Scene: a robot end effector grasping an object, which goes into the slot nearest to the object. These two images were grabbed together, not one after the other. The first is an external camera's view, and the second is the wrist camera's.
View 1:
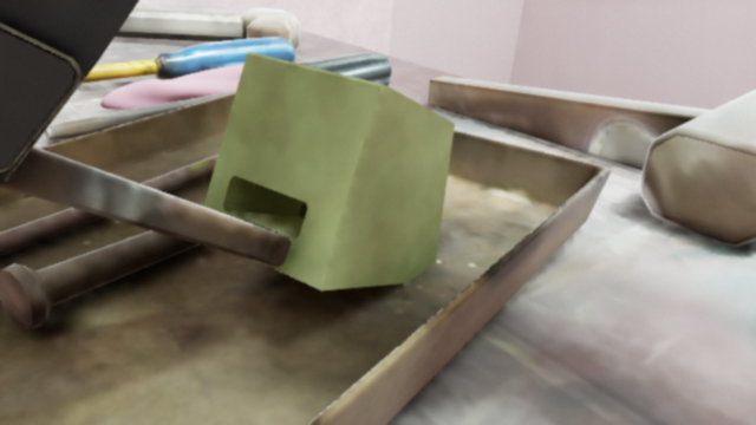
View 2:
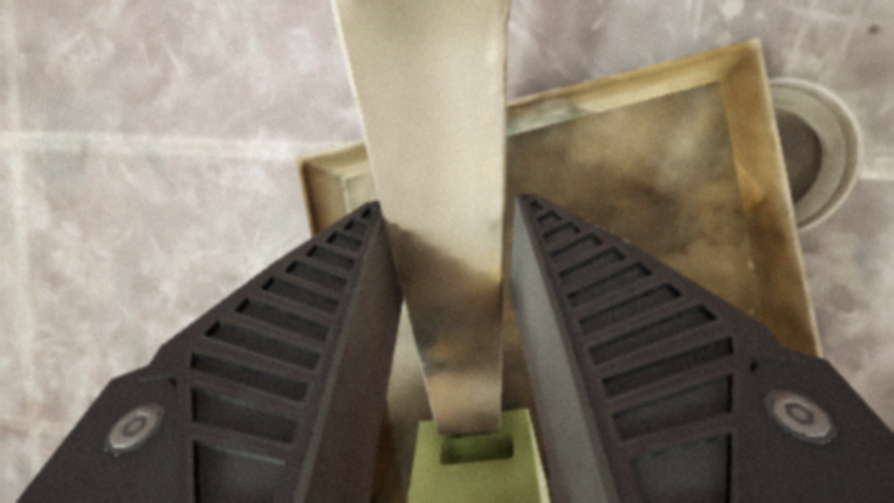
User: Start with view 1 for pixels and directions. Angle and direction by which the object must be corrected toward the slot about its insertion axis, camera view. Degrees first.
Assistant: 3° clockwise

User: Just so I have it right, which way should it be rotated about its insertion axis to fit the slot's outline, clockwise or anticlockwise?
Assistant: Clockwise

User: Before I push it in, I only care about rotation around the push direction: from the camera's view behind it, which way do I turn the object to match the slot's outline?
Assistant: Clockwise

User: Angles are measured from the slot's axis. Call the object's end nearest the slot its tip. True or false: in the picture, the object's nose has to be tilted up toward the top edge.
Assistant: True

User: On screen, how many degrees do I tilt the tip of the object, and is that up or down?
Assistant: 12°, up

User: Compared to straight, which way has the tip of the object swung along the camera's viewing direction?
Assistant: Toward the camera

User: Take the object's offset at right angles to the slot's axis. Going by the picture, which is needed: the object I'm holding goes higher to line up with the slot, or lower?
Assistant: higher

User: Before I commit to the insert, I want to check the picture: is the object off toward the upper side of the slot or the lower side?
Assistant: It's off toward the lower side in the picture.

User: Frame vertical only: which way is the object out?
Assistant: Toward the bottom
